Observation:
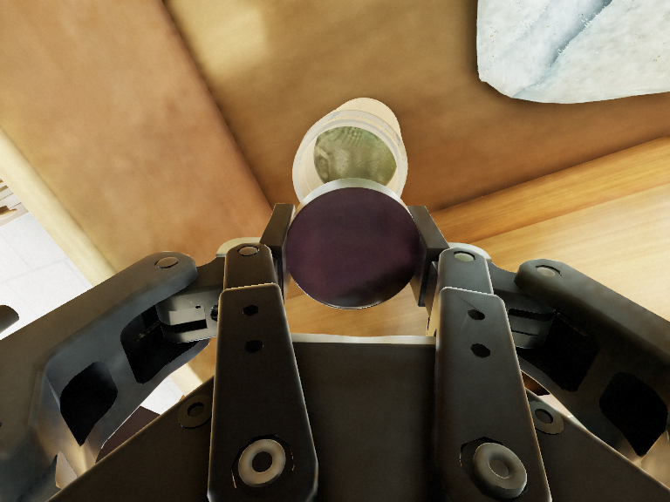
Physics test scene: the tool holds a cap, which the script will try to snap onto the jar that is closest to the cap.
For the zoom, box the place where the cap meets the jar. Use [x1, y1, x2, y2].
[150, 60, 470, 380]
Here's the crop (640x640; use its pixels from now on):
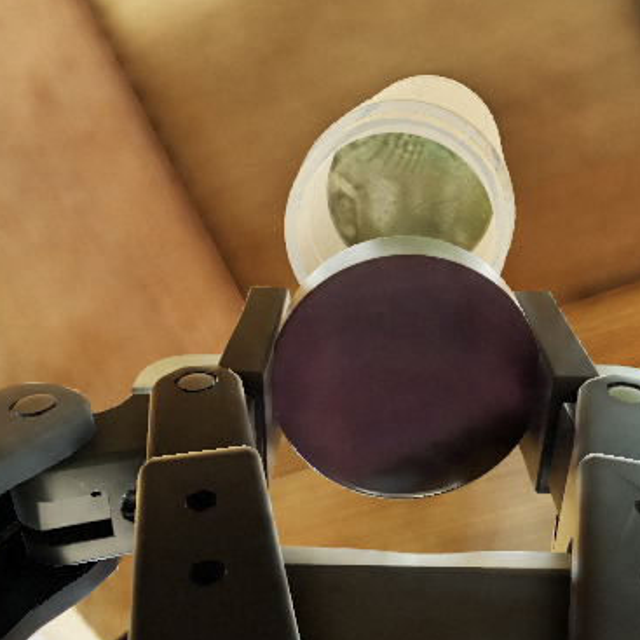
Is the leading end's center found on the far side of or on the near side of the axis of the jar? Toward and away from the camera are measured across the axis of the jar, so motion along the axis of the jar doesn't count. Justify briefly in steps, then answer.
Leading end at (402, 359), jar at (394, 238)
Gap along the axis ≈ 5.8 mm
Pushed straight on, it lands at (404, 345)
Its miss has a component of 101.3 px to the far side
Scale that way ≈ 5.3 px/mm
Offset = 101.3 / 5.3 = 19.1 mm
Answer: Far side
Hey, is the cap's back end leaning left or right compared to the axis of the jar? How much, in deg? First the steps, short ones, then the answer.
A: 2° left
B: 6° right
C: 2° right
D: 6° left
Leading end at (402, 359)
10 mm back along its center line: (404, 384)
If it were straight, that would be at (397, 385)
The difference has a component of 6.6 px right
At about 6.11 px/mm, that's 6.6 / 6.11 = 1.1 mm
Its back end leans asin(1.1 / 10) = 6° that way, so its leading end points left
Answer: B
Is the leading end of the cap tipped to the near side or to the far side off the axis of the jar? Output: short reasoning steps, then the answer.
Leading end at (402, 359)
10 mm back along its center line: (404, 384)
If it were straight, that would be at (397, 385)
The difference has a component of 3.2 px to the near side
At about 5.37 px/mm, that's 3.2 / 5.37 = 0.6 mm
Its back end leans asin(0.6 / 10) = 3° that way, so its leading end points to the far side
Answer: Far side
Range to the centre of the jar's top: 11.6 cm
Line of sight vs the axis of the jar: 17°
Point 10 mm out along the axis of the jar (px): (388, 256)
